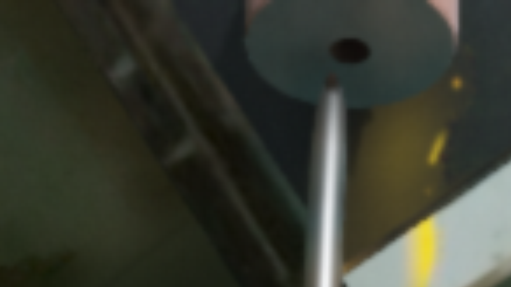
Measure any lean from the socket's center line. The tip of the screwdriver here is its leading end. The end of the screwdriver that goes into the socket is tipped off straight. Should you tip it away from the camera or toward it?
toward
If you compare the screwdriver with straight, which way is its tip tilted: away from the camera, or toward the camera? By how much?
Away from the camera, 12.4 degrees
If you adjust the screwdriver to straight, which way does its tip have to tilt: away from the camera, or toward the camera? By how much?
Toward the camera, 12.4 degrees
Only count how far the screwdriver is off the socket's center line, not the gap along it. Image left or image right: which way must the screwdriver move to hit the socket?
Image right
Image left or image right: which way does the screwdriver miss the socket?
Image left
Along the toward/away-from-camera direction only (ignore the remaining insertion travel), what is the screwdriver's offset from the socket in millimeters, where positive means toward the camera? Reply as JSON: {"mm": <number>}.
{"mm": -1.6}
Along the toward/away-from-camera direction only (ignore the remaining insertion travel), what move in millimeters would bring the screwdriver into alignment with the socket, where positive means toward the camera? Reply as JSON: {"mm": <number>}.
{"mm": 1.6}
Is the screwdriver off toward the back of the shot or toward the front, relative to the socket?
Toward the back
